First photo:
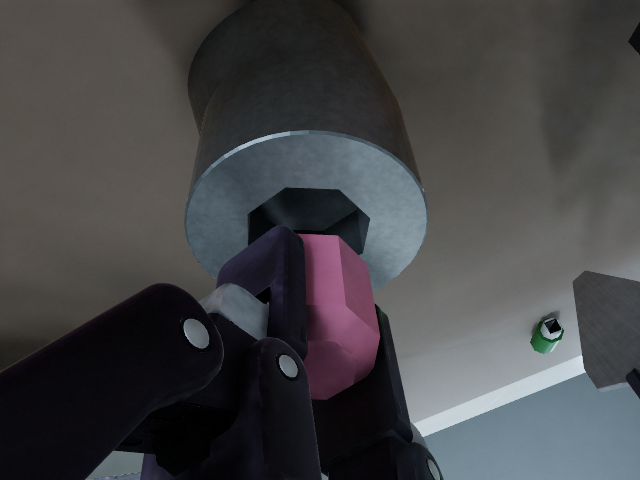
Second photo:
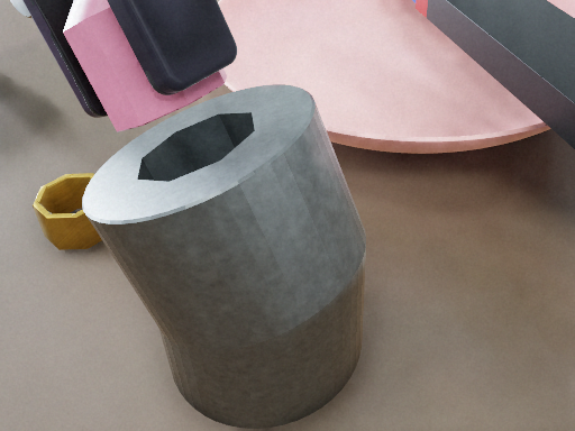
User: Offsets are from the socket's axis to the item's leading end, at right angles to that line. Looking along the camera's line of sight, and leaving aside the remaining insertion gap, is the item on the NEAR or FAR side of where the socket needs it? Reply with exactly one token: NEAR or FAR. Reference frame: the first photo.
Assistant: FAR
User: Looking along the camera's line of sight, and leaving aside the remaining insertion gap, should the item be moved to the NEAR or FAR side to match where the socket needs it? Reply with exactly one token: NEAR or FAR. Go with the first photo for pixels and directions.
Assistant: NEAR
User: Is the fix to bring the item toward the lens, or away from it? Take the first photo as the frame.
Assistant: Toward the lens, 3.2 mm.
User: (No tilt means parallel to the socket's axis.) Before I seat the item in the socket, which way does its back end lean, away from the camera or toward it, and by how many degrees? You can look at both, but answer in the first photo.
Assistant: Toward the camera, by 9.9 degrees.
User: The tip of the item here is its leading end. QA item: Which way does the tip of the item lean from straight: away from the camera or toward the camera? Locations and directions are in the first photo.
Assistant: The tip leans 9.9° away from the camera.
